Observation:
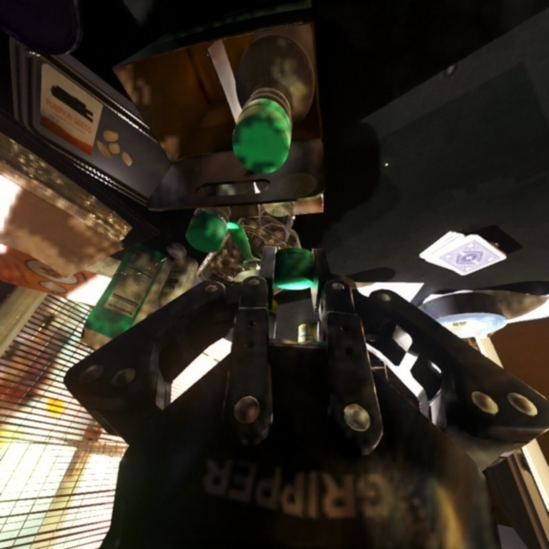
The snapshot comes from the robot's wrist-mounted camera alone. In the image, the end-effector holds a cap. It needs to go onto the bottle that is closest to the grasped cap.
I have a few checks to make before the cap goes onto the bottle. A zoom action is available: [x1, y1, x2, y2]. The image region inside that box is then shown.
[230, 190, 350, 310]
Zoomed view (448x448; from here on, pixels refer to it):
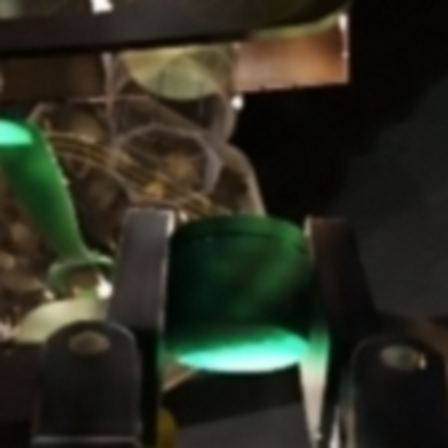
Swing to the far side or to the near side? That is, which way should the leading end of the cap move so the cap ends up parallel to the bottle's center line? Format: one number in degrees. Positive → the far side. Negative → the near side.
+11
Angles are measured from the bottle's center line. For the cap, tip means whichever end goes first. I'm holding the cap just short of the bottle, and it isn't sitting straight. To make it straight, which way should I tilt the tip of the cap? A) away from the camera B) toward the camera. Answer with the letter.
A
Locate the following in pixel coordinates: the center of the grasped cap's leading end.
[238, 249]
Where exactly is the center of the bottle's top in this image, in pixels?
[163, 166]
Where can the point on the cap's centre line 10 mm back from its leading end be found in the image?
[236, 304]
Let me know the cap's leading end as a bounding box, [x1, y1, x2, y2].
[164, 212, 314, 281]
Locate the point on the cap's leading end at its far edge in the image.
[231, 281]
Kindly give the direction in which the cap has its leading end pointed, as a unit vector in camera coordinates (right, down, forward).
[0.06, -0.92, 0.38]
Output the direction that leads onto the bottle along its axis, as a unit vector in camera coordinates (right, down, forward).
[0.09, -0.83, 0.55]
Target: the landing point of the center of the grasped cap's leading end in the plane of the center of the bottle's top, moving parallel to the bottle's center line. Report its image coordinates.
[242, 182]
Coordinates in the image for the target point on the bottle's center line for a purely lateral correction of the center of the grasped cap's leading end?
[154, 233]
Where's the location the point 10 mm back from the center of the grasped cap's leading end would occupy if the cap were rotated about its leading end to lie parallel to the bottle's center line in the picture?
[235, 298]
